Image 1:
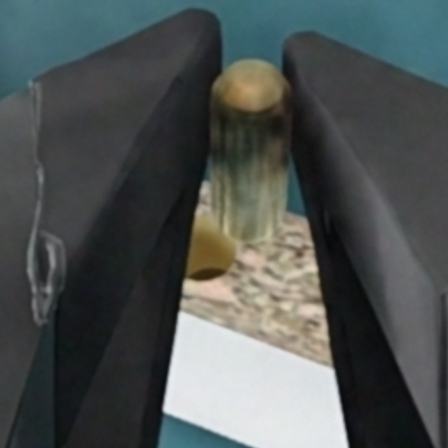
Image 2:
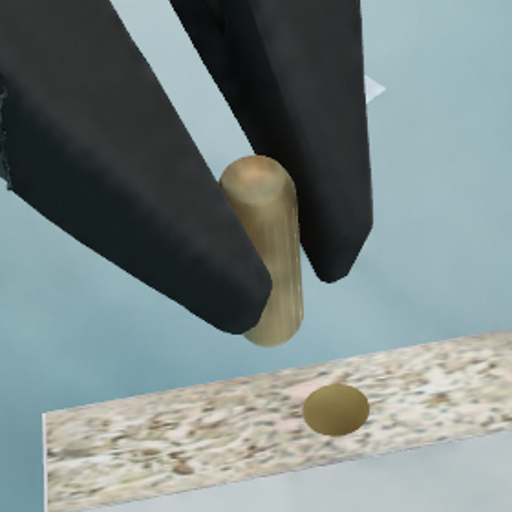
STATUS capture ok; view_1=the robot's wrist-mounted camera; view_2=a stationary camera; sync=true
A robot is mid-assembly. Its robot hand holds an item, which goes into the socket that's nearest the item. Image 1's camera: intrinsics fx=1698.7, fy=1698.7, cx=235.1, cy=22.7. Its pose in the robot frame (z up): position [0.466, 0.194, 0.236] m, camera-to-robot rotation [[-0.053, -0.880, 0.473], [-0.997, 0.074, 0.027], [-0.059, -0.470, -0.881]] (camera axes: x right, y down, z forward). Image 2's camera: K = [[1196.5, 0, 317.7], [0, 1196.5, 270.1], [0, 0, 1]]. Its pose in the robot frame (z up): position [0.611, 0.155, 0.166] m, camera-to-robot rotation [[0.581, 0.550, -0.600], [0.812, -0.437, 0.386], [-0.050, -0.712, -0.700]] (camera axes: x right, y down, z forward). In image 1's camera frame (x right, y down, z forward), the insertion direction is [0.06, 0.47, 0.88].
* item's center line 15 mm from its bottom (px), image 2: [261, 242]
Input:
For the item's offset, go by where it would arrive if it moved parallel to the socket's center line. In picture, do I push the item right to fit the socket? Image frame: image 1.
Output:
No
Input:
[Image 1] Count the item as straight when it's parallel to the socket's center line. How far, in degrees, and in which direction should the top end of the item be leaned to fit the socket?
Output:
5° to the left
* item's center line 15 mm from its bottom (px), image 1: [250, 140]
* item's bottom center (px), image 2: [269, 325]
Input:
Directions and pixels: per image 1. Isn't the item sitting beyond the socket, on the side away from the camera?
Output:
No
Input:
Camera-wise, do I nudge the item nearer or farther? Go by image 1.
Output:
farther
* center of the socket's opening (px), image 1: [201, 248]
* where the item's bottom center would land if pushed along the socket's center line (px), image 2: [280, 417]
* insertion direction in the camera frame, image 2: [0.05, 0.71, 0.70]
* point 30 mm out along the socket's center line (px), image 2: [324, 224]
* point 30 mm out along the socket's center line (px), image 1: [178, 141]
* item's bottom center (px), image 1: [247, 219]
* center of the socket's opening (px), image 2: [336, 410]
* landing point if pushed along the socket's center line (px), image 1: [254, 271]
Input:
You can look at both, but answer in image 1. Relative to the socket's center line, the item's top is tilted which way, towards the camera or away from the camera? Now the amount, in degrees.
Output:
8 degrees away
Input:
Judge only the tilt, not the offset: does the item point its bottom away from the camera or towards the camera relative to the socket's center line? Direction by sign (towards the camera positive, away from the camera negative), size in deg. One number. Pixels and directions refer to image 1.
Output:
8
